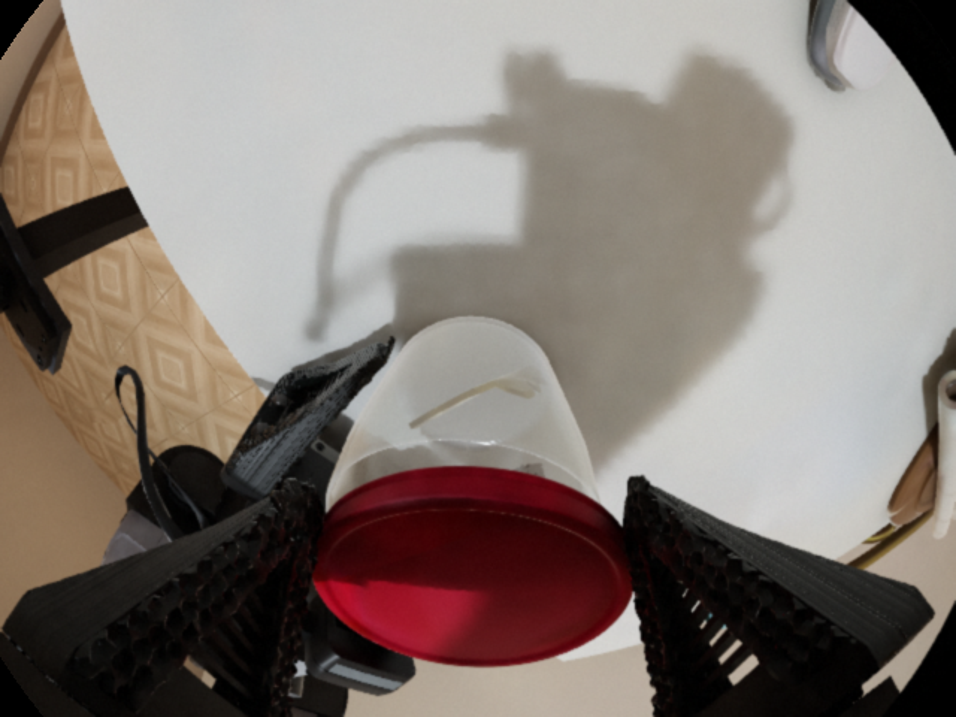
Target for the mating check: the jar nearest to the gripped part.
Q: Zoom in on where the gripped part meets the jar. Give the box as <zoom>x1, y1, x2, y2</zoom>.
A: <zoom>150, 127, 740, 717</zoom>
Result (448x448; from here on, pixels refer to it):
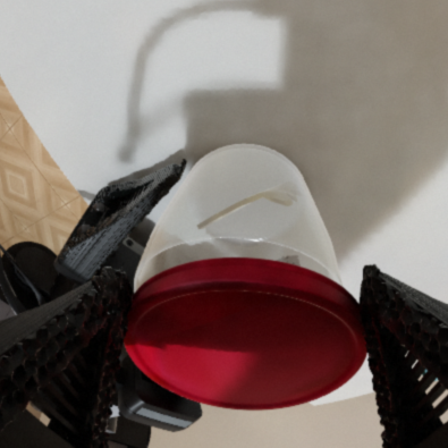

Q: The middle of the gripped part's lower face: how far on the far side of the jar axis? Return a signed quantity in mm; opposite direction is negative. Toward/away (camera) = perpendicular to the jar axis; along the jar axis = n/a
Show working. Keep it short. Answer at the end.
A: Leading end at (244, 347), jar at (236, 312)
Gap along the axis ≈ 15.0 mm
Pushed straight on, it lands at (246, 317)
Its miss has a component of 4.9 px away from the camera
Scale that way ≈ 1.17 px/mm
Offset = 4.9 / 1.17 = 4.2 mm
Answer: 4.2

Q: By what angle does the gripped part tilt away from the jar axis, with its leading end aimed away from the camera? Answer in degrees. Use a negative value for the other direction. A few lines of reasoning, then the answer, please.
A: If it were straight, the gripped part would be seen about 65° from end-on
It's seen about 56° from end-on
Its tail end leans 65 - 56 = 9° toward the camera, so its leading end points away from the camera
Answer: 9

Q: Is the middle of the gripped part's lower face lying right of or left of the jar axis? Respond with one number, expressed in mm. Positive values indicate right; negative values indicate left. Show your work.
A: Leading end at (244, 347), jar at (236, 312)
Gap along the axis ≈ 15.0 mm
Pushed straight on, it lands at (246, 317)
Its miss has a component of 9.5 px right
Scale that way ≈ 2.3 px/mm
Offset = 9.5 / 2.3 = 4.1 mm
Answer: 4.1

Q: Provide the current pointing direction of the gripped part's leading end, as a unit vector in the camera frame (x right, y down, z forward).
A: [0.05, -0.39, 0.92]

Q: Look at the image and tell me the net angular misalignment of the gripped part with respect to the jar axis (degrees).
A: 8°
